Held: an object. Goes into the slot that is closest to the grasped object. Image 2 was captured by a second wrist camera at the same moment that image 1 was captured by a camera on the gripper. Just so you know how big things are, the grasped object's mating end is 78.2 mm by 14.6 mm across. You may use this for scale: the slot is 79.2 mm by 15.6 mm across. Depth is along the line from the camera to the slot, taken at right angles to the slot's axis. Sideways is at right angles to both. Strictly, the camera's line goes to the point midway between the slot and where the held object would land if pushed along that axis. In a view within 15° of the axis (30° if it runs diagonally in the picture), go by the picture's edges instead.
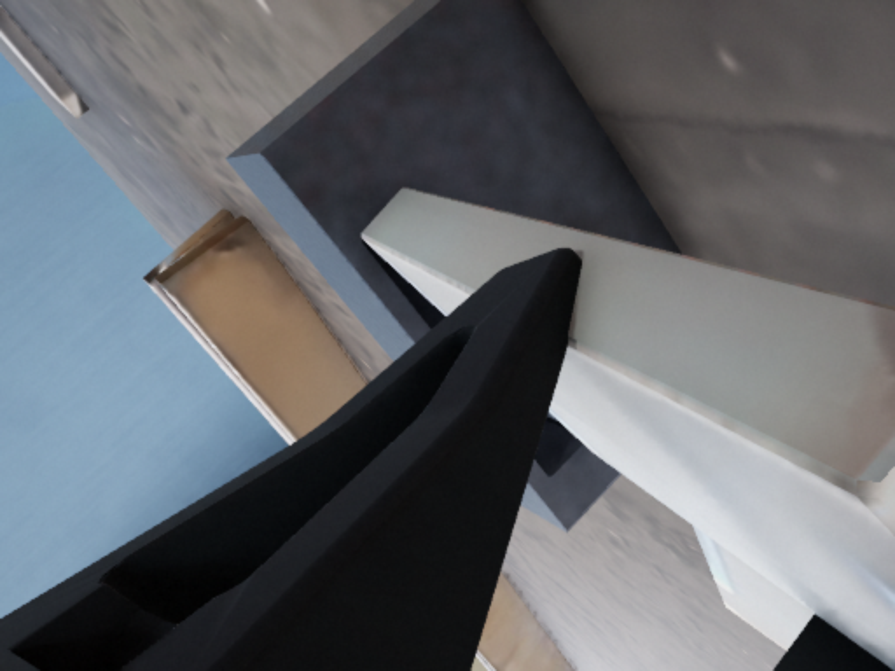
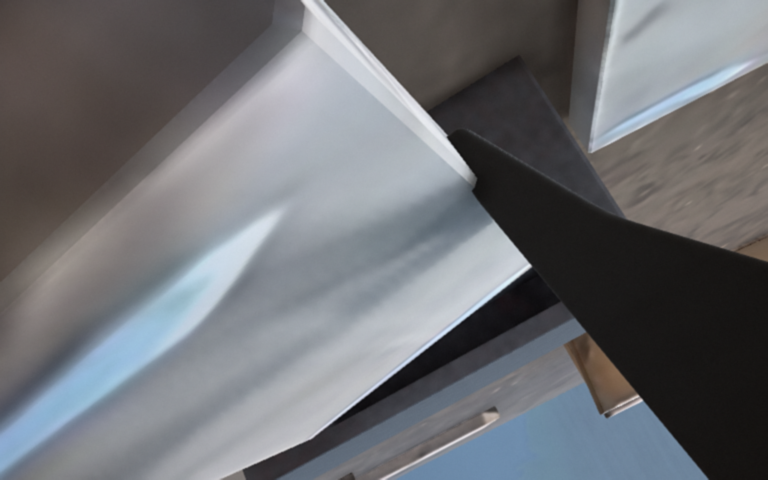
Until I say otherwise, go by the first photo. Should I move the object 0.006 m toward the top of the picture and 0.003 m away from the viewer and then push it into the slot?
Not yet. That move goes the wrong way. Tilt the object's tail end 5.7 degrees toward the top of the picture and 6.7 degrees away from the viewer, pivoting on its leading end. Twist it 8.2 degrees clockwise, as seen from its tail end. Move the object 0.006 m toward the bottom of the picture and 0.003 m away from the viewer. Then push it straight in.
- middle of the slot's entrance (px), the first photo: (483, 344)
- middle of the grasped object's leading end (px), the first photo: (502, 325)
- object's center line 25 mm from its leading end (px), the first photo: (544, 348)
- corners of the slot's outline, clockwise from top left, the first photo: (359, 239), (409, 194), (590, 435), (549, 478)
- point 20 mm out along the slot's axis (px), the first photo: (525, 357)
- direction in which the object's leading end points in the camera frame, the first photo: [-0.29, -0.20, 0.94]
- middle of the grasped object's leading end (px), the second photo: (408, 327)
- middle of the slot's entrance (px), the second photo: (442, 332)
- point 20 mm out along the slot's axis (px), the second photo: (422, 323)
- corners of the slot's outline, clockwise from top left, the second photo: (306, 376), (561, 232), (592, 283), (329, 428)
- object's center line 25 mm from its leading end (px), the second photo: (379, 330)
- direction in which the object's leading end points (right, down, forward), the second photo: [0.29, 0.08, 0.95]
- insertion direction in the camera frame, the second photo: [0.32, 0.23, 0.92]
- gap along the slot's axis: 0.011 m
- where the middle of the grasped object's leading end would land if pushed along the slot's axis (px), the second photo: (420, 332)
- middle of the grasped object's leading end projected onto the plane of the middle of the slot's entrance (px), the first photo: (480, 319)

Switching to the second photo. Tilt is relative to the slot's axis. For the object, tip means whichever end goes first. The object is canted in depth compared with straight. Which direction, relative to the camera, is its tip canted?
Away from the camera
